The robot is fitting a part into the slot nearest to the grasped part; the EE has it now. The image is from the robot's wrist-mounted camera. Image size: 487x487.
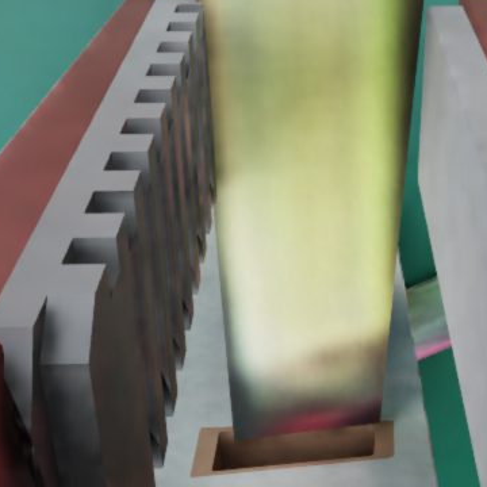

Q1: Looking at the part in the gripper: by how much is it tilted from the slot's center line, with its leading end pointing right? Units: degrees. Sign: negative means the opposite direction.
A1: 0
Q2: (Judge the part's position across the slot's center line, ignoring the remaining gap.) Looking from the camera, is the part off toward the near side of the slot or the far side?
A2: Far side
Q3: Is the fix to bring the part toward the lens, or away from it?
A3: Toward the lens, 2.6 mm.
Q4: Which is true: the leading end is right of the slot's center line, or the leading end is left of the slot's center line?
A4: Right
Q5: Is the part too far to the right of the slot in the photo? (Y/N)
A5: Y
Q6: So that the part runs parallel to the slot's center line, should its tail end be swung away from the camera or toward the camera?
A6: Away
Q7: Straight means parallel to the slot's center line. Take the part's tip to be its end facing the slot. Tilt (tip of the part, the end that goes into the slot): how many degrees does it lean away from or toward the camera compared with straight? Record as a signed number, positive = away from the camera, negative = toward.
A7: 6°
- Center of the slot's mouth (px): (295, 447)
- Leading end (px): (309, 420)
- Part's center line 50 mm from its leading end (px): (307, 84)
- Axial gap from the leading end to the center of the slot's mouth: 1.5 mm
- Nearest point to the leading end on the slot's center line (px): (295, 439)
